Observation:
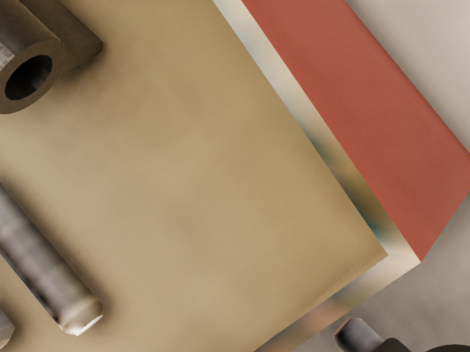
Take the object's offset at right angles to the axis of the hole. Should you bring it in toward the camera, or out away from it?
In toward the camera
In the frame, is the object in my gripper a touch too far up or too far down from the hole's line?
up
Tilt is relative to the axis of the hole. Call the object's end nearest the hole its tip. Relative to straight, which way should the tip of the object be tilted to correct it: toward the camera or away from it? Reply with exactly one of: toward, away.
away
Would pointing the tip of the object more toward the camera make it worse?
Yes
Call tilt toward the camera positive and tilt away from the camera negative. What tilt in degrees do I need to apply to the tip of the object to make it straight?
-7.4°
